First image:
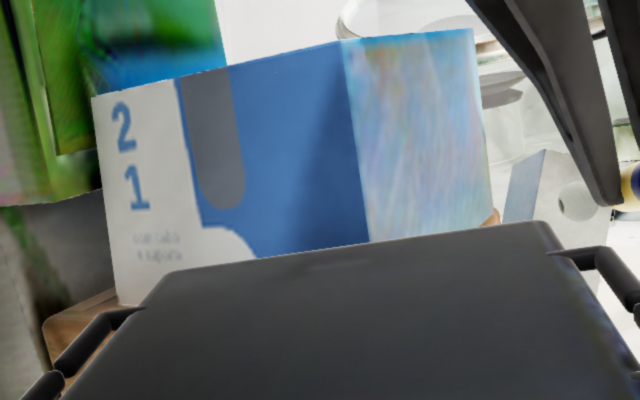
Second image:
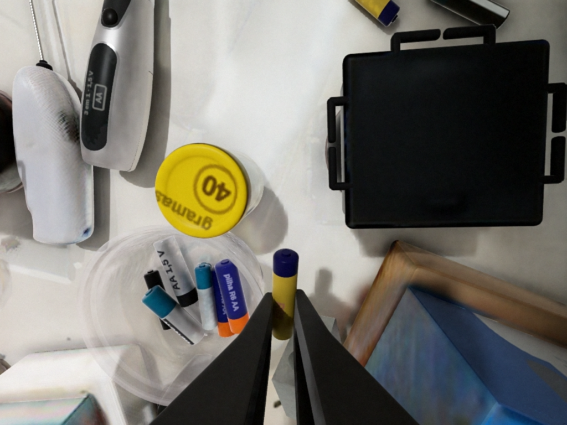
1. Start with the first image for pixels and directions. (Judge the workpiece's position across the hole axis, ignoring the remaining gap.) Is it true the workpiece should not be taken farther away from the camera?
Yes
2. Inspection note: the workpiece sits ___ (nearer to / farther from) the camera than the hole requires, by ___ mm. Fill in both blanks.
Farther from, 3.1 mm
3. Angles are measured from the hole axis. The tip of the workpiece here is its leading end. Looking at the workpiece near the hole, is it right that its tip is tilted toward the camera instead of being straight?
No
